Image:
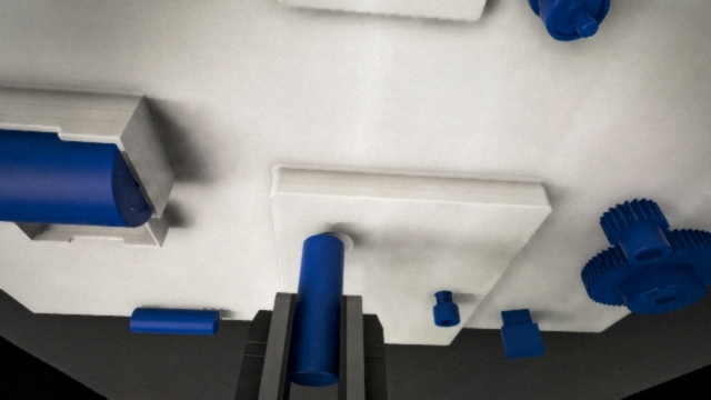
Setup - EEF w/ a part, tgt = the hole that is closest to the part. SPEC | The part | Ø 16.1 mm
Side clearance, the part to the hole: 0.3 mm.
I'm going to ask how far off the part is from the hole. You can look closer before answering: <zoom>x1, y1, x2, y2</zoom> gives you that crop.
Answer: <zoom>200, 100, 500, 400</zoom>
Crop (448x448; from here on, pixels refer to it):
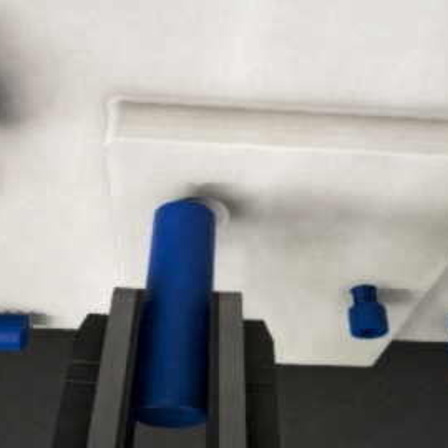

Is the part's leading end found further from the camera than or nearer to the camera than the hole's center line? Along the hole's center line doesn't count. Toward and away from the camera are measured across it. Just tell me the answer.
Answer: nearer

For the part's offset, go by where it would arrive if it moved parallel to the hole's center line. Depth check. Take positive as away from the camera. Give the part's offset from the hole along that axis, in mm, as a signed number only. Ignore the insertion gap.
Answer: -10.4

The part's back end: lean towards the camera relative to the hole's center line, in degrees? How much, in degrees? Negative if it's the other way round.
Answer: +0.2
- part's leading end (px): (185, 216)
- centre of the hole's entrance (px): (198, 214)
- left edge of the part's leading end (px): (154, 214)
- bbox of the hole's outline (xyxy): [168, 197, 228, 229]
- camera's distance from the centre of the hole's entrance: 16.8 cm
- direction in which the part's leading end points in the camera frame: [0.02, -0.78, 0.63]
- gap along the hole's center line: 7.6 mm
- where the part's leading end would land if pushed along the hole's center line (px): (186, 192)
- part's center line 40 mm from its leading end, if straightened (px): (175, 373)
